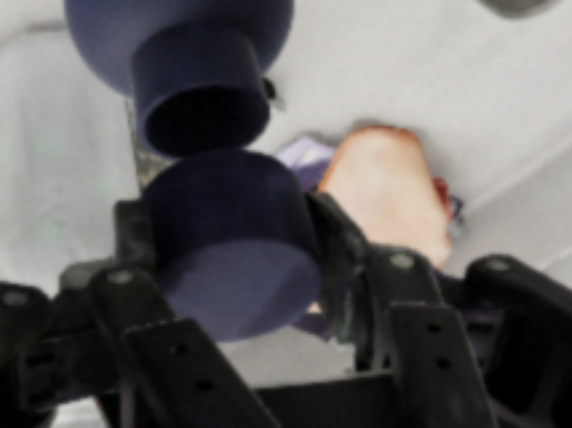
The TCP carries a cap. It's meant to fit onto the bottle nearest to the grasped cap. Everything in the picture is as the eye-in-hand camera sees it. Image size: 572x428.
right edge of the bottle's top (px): [271, 112]
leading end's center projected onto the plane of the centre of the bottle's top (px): [205, 128]
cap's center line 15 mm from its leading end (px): [228, 255]
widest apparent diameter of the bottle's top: 135 px
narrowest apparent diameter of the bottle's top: 79 px
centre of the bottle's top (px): [204, 124]
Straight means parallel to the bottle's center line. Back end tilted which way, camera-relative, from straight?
Toward the camera.
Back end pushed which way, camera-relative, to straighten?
Away from the camera.
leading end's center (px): [219, 207]
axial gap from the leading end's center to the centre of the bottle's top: 24.9 mm
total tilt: 11.6°
